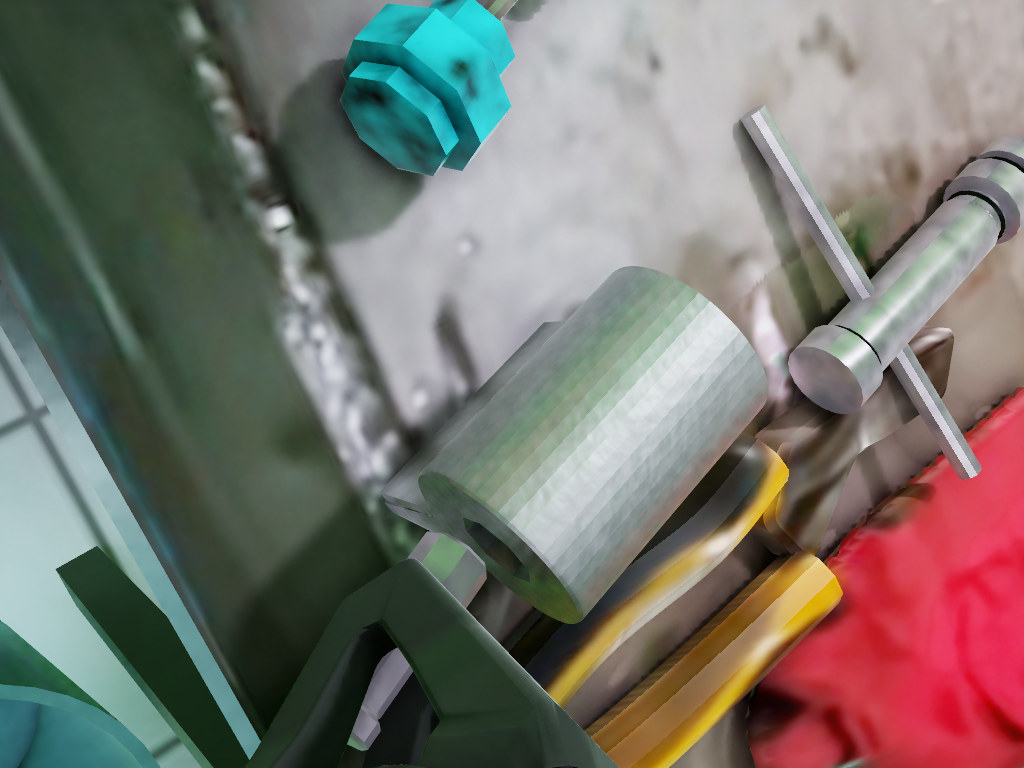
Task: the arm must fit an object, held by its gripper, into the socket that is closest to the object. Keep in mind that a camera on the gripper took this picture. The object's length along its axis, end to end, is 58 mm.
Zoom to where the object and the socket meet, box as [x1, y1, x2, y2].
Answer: [280, 420, 590, 730]
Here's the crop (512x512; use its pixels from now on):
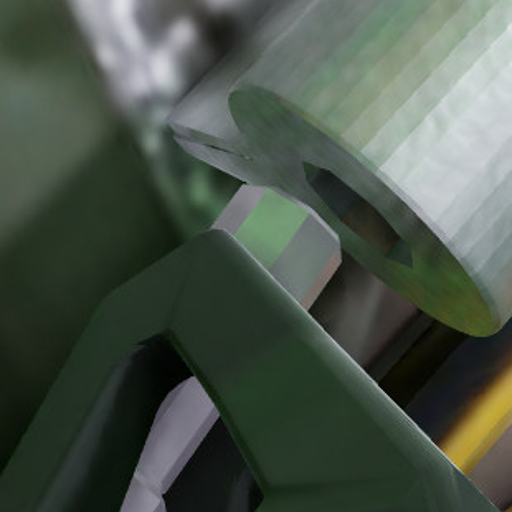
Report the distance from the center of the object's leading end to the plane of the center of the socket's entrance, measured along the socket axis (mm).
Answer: 3.4 mm
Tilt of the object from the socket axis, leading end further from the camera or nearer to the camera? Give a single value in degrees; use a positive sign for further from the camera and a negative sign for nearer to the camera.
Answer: +6.3
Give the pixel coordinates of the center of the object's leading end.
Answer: [296, 217]
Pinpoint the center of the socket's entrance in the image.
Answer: [357, 214]
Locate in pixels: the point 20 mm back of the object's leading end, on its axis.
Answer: [175, 385]
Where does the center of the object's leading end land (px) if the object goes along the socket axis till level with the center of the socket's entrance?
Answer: [319, 192]
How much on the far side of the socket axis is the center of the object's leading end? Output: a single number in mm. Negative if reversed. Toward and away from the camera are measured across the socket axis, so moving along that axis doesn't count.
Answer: +4.4
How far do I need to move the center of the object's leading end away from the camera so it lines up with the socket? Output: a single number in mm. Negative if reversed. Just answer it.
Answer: -4.4
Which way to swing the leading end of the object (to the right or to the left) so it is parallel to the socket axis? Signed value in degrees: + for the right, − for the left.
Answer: +6.8
